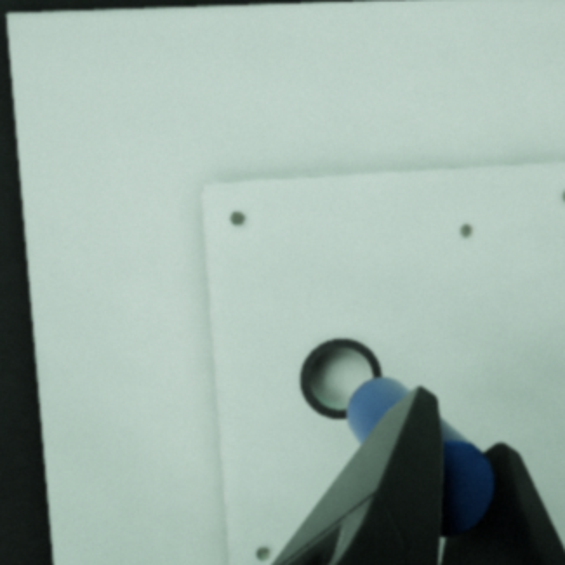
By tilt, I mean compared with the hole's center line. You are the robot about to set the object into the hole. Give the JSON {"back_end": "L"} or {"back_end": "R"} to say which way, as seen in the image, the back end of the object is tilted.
{"back_end": "R"}

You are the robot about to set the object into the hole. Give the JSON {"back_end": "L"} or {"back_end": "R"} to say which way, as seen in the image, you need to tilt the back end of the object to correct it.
{"back_end": "L"}

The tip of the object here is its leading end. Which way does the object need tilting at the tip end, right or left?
Right

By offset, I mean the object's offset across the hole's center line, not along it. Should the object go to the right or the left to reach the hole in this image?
The left

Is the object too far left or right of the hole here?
right

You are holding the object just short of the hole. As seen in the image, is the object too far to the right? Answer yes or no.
Yes
